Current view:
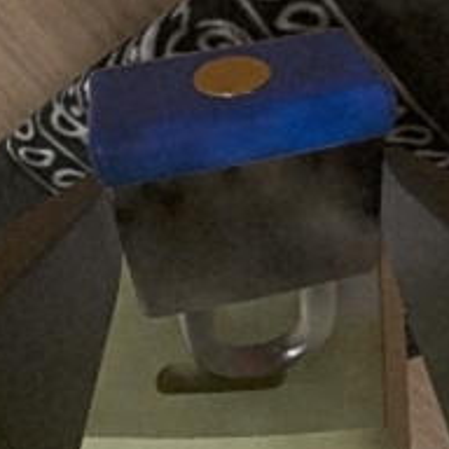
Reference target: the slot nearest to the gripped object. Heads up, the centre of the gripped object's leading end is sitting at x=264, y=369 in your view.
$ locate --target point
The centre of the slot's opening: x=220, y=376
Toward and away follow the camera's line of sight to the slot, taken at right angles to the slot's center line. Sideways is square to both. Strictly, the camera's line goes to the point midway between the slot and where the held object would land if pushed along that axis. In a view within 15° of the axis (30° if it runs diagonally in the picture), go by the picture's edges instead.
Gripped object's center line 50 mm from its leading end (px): x=244, y=188
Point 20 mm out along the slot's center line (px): x=186, y=325
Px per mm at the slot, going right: 4.4
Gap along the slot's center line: 6 mm
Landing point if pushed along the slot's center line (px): x=272, y=382
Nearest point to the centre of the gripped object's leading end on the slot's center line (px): x=211, y=362
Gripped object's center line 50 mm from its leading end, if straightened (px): x=173, y=200

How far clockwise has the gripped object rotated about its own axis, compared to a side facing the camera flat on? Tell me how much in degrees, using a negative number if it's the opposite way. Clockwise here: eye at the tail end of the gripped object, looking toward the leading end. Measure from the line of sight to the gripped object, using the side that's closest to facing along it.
-7.6

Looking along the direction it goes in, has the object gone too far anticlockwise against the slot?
Yes

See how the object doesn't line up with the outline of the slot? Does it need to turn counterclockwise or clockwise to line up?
clockwise

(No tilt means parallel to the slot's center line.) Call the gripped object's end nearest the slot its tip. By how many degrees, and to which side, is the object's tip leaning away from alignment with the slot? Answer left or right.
12.2 degrees, left

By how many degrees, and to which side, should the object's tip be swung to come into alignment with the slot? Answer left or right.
12.2 degrees, right

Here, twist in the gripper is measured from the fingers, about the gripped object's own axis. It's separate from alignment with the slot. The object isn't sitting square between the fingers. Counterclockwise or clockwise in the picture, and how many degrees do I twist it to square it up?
Clockwise, 10.5°

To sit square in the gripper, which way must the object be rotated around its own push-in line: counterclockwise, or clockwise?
It must be rotated clockwise, by 10.5 degrees.

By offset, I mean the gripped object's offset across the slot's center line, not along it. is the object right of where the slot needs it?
yes

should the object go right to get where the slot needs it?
no

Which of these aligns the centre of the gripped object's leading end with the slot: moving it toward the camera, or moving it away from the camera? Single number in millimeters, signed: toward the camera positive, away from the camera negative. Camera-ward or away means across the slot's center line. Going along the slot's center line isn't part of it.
-9

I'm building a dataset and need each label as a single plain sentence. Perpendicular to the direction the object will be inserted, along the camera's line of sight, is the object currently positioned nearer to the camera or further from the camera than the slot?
It is positioned nearer to the camera.
